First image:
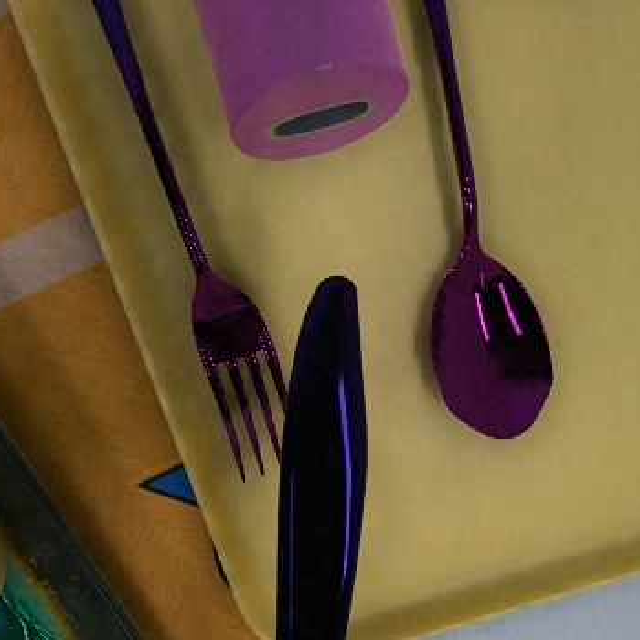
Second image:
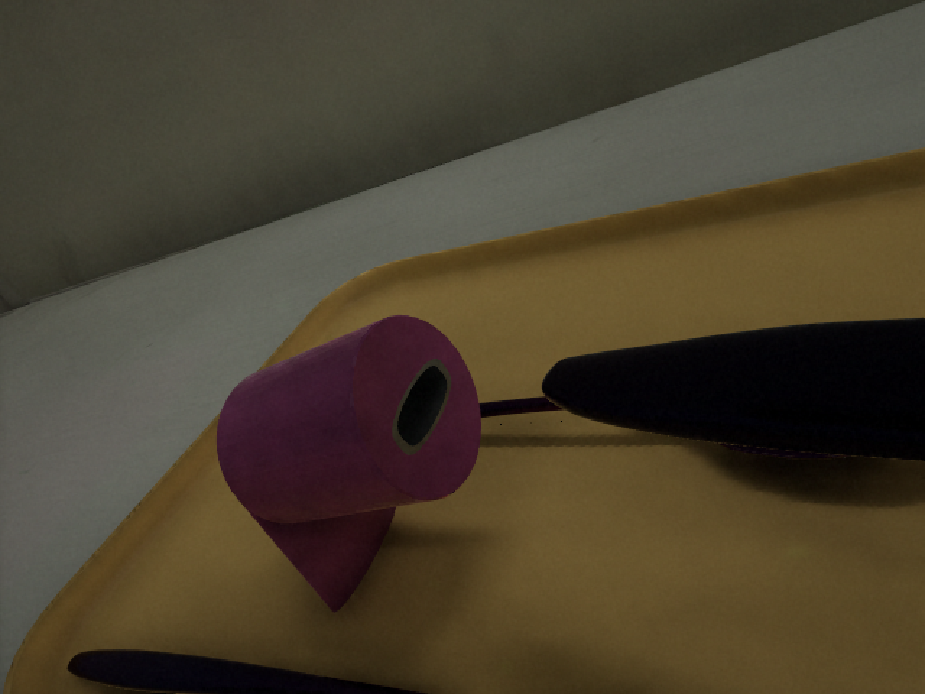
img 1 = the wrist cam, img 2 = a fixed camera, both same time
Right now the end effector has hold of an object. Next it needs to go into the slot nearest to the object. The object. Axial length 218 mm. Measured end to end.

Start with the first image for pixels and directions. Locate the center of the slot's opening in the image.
(321, 119)
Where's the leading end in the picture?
(338, 275)
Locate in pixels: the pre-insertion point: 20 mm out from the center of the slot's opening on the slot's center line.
(347, 216)
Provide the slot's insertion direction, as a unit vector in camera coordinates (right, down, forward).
[-0.27, -0.96, -0.05]
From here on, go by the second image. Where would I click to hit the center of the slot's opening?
(423, 404)
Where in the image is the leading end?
(548, 379)
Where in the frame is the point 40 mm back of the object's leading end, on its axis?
(811, 383)
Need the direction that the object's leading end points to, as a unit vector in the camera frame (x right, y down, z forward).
[-0.62, 0.03, 0.79]
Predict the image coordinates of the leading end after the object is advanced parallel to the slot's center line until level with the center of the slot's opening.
(409, 417)
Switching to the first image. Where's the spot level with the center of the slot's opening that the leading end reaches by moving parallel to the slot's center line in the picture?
(296, 123)
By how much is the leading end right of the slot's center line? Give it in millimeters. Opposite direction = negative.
-4.9
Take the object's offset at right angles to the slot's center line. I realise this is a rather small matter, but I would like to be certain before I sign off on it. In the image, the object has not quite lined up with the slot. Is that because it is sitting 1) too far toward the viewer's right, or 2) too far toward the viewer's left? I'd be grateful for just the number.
2
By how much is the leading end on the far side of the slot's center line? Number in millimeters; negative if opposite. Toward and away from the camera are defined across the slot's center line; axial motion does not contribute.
-1.9
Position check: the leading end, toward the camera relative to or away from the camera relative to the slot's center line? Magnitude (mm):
toward, 1.9 mm
